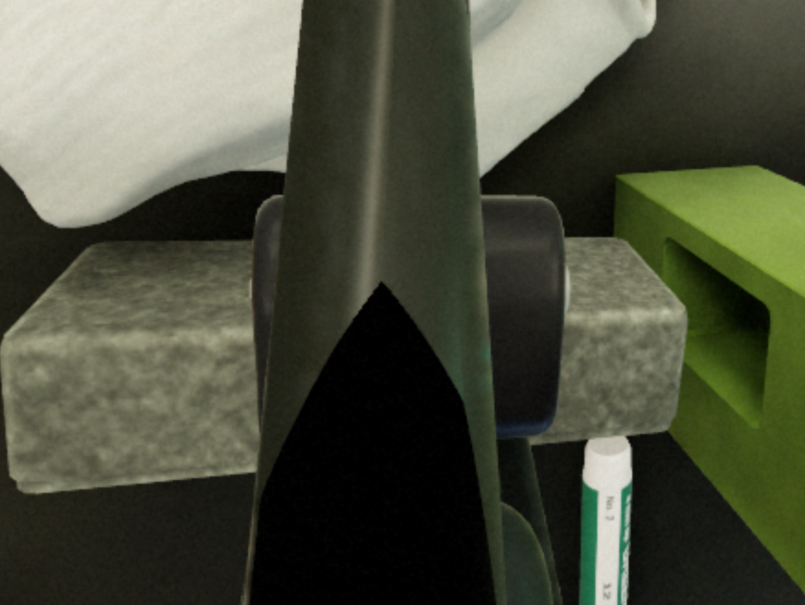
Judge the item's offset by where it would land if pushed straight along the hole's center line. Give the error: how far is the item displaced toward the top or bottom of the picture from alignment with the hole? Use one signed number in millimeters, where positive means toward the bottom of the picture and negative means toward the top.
-2.4 mm
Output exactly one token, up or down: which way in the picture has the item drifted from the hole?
up
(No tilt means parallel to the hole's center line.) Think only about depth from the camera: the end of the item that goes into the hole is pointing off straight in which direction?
Toward the camera
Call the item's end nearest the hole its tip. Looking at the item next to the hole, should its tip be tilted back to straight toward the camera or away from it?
Its tip should be tilted back away from the camera.
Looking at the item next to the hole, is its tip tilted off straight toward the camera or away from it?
Its tip is tilted off toward the camera.
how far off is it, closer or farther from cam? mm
farther, 2.1 mm
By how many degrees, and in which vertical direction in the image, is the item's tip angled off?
6° down
